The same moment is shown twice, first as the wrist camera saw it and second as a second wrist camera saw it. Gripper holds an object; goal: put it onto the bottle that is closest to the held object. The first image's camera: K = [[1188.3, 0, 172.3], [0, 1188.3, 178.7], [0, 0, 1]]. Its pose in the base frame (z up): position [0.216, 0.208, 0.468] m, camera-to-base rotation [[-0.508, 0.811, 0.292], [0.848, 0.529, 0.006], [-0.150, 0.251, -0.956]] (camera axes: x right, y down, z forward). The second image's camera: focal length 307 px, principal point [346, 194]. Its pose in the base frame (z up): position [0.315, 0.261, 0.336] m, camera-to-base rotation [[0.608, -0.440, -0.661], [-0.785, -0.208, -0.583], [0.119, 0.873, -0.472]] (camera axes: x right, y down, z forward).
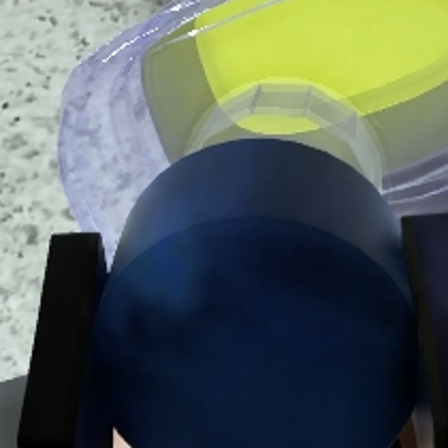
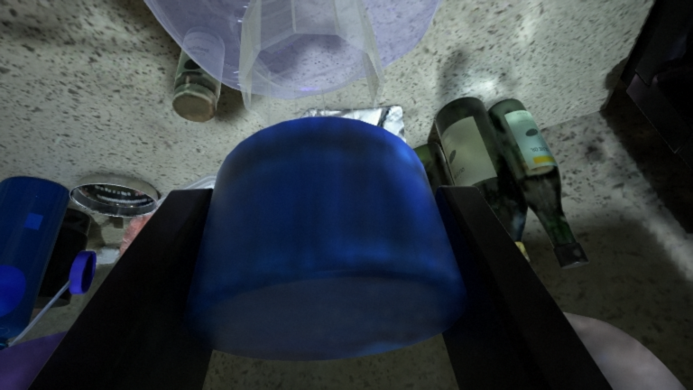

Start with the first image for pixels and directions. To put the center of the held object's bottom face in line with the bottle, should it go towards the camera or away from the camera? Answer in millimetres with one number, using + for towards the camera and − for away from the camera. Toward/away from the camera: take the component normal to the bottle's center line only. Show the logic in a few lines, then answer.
The first image: leading end at [261, 267], bottle at [274, 209]
The second image: leading end at [323, 196], bottle at [314, 94]
Let g be the gap along the axis, d the offset away from the first image's camera, and s the offset to the right in the first image
s ≈ 0.1 mm
In the first image it looks 8.6 mm out along the axis: 0.28 g + 0.96 d = 8.6
In the second image it looks 20.1 mm out along the axis: 0.69 g - 0.69 d - 0.22 s = 20.1
Solving: g = 29.5 mm, d = 0.4 mm
Answer: 0.4
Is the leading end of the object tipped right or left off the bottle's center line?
Left
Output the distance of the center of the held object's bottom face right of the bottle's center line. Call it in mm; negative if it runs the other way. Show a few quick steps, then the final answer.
Leading end at [261, 267], bottle at [274, 209]
Gap along the axis ≈ 29.5 mm
Pushed straight on, it lands at [275, 211]
Its miss has a component of 0.6 px right
Scale that way ≈ 5.98 px/mm
Offset = 0.6 / 5.98 = 0.1 mm
Answer: 0.1
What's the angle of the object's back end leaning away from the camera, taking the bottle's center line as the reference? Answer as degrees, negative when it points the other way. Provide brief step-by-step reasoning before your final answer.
If it were straight, the object would be seen about 19° from end-on
It's seen about 29° from end-on
Its back end leans 29 - 19 = 10° away from the camera, so its leading end points towards the camera
Answer: 10
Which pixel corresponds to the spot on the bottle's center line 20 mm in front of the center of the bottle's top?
[266, 246]
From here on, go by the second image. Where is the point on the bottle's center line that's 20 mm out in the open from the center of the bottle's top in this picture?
[320, 159]
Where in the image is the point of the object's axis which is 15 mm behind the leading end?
[327, 262]
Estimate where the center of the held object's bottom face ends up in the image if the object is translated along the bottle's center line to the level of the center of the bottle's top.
[314, 94]
